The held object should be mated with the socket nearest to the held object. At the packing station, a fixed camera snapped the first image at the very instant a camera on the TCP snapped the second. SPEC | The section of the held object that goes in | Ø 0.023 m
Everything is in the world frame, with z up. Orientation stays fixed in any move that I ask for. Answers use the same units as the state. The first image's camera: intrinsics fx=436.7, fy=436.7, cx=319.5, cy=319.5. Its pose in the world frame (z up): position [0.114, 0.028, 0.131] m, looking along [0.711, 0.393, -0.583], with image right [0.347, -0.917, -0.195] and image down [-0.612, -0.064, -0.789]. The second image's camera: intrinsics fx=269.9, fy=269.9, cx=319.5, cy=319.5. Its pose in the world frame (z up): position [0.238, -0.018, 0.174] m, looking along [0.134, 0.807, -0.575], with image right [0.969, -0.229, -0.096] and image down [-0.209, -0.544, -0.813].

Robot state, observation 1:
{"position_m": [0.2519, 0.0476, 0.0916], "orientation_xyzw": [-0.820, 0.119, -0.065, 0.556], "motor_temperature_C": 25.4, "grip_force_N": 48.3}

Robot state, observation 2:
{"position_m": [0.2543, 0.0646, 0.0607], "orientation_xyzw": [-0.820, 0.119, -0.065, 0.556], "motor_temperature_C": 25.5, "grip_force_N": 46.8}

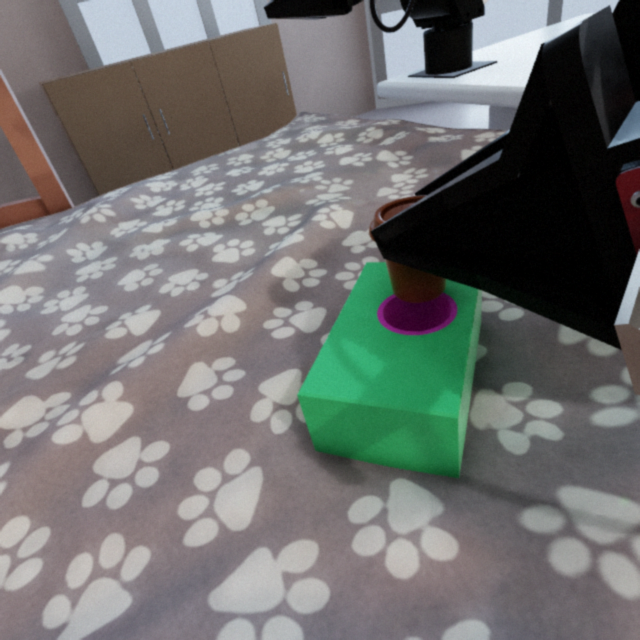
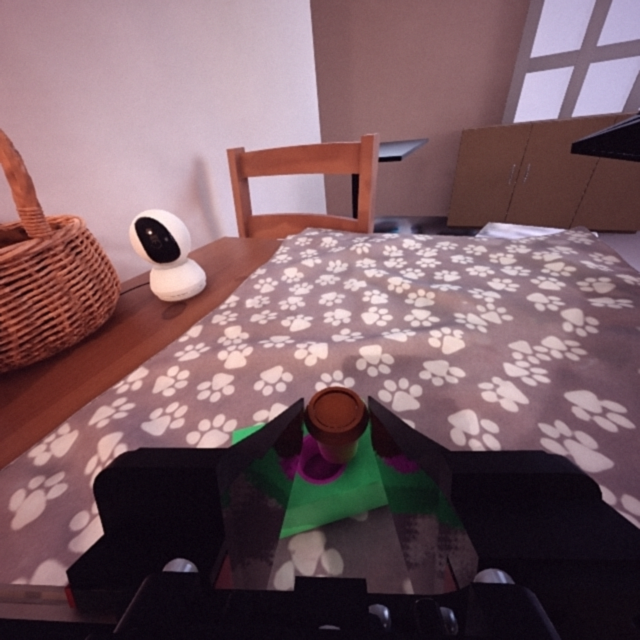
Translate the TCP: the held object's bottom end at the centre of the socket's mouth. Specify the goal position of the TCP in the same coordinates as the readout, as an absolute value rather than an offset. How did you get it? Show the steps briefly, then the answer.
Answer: Now at [0.2543, 0.0646, 0.0607]
Move by [-0.0100, -0.0007, -0.0021]
x: 0.2543 - 0.0100 = 0.2443
y: 0.0646 - 0.0007 = 0.0639
z: 0.0607 - 0.0021 = 0.0586
So: [0.2443, 0.0639, 0.0586]
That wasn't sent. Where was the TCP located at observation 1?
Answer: [0.2519, 0.0476, 0.0916]
